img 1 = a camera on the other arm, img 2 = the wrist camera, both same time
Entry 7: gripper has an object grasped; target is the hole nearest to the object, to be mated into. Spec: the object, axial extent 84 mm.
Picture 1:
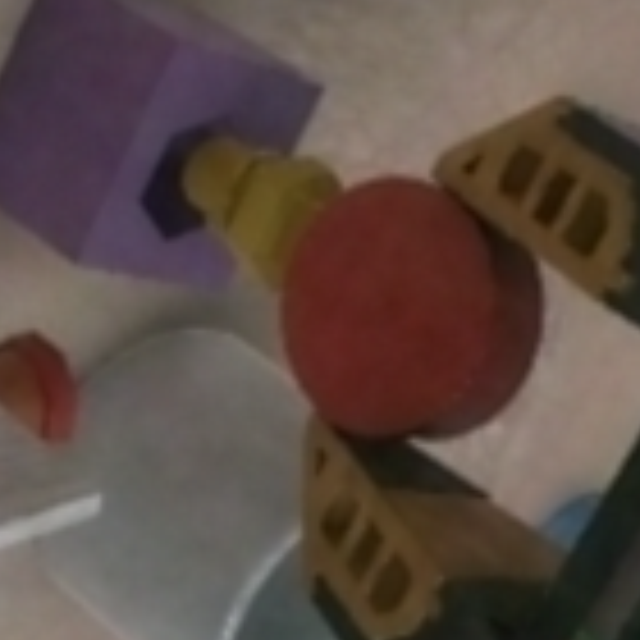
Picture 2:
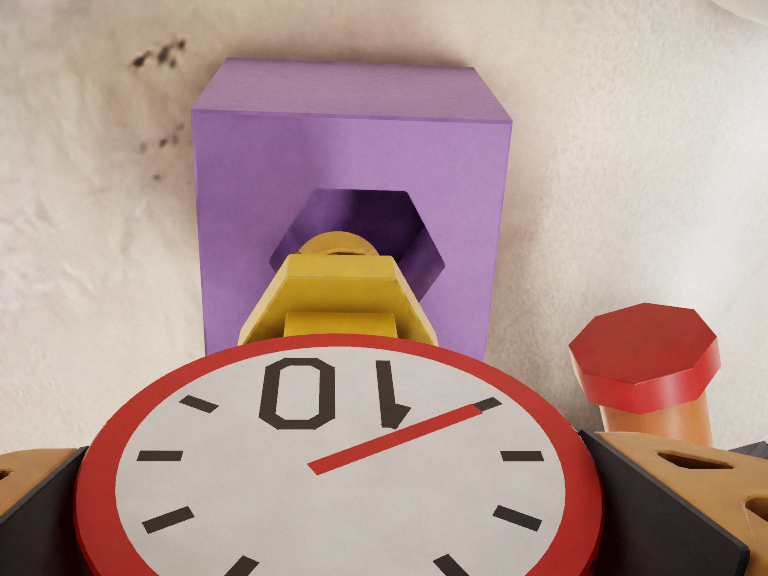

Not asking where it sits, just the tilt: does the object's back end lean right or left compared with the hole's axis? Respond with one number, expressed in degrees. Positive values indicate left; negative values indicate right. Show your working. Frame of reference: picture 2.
Leading end at (337, 268)
50 mm back along its center line: (341, 458)
If it were straight, that would be at (334, 460)
The difference has a component of 6.6 px right
At about 9.14 px/mm, that's 6.6 / 9.14 = 0.7 mm
Its back end leans asin(0.7 / 50) = 1° that way, so its leading end points left
=> -1
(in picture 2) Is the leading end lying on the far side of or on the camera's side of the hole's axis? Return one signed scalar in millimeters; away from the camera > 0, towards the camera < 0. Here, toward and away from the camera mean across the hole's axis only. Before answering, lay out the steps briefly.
Picture 2: leading end at (337, 268), hole at (357, 263)
Picture 1: leading end at (208, 167), hole at (196, 178)
Let g be the gap along the axis, d the offset away from picture 2's camera, and s the offset to the right in picture 2
s ≈ -3.3 mm
In picture 2 it looks 0.8 mm out along the axis: 0.41 g + 0.91 d + 0.03 s = 0.8
In picture 1 it looks 0.7 mm out along the axis: 0.76 g - 0.62 d + 0.17 s = 0.7
Solving: g = 1.8 mm, d = 0.2 mm
=> 0.2
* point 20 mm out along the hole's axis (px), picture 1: (260, 222)
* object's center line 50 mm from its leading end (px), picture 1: (377, 285)
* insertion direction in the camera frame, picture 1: [-0.64, -0.56, 0.52]
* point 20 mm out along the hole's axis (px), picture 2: (359, 320)
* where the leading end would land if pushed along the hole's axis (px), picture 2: (337, 264)
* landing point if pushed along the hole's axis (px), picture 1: (202, 163)
